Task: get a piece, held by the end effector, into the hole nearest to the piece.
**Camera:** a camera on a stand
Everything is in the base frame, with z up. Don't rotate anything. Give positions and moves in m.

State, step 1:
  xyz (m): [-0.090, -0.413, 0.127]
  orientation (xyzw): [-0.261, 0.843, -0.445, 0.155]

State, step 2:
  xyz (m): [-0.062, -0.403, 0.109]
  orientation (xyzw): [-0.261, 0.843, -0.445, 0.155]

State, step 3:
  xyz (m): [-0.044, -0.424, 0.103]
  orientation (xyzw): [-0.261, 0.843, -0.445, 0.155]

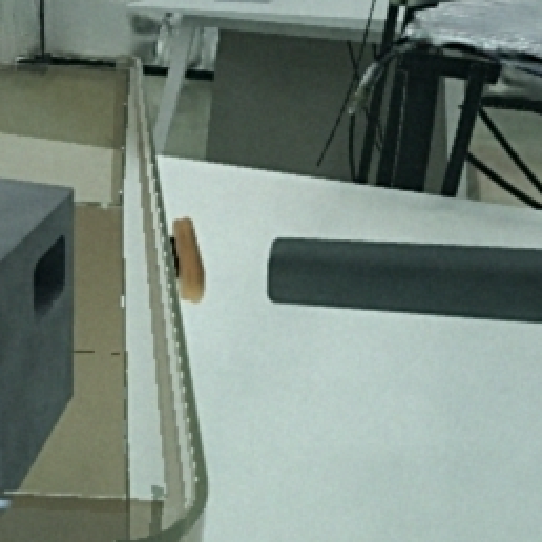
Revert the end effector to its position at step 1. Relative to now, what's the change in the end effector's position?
[-0.046, 0.011, 0.024]
